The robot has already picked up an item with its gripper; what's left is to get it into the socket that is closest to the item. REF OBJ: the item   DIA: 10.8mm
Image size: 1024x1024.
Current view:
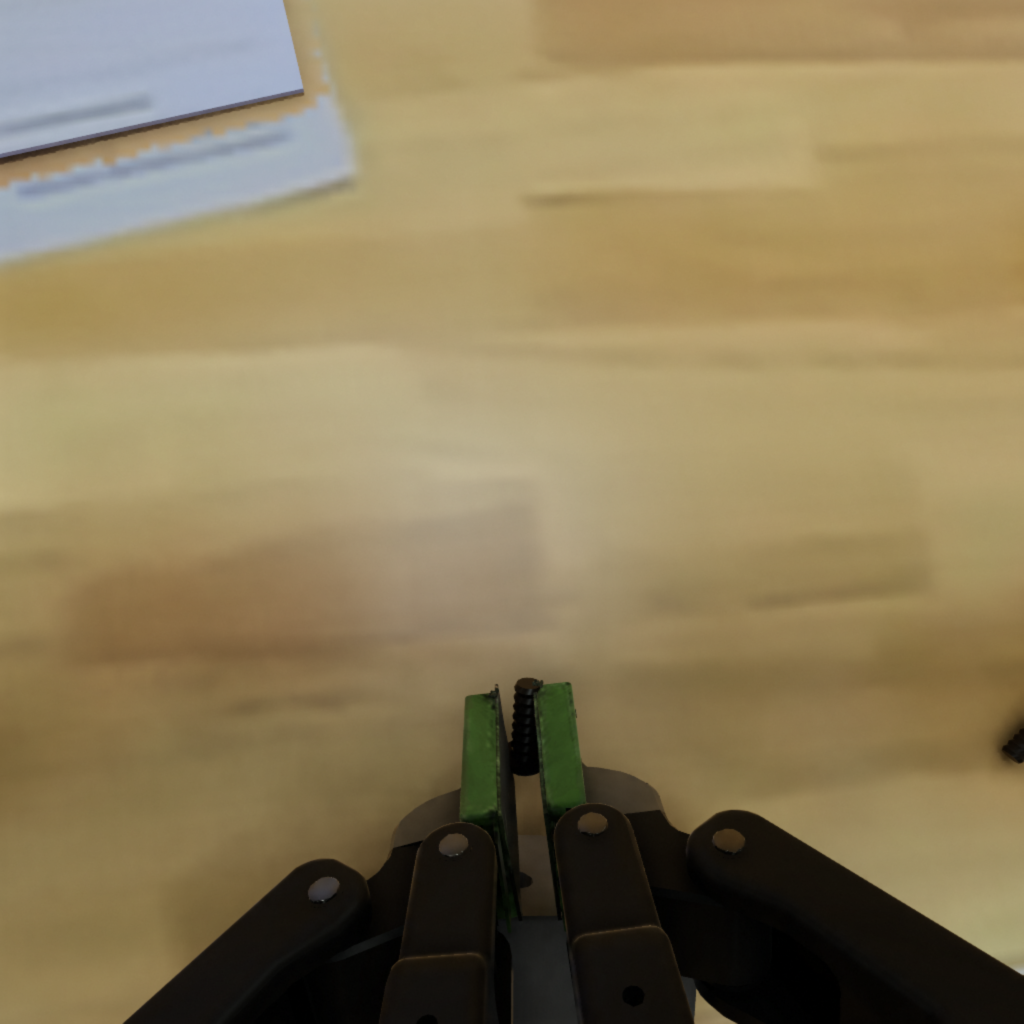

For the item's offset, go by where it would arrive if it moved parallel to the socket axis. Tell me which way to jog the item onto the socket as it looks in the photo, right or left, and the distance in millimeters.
Left, 2 millimeters
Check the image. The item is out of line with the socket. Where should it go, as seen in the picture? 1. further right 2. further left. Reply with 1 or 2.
2
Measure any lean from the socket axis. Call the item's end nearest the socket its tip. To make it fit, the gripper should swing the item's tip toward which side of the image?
Left
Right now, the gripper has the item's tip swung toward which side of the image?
Right
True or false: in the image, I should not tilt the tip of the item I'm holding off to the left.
False
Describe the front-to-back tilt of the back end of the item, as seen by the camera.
Leaning toward the camera
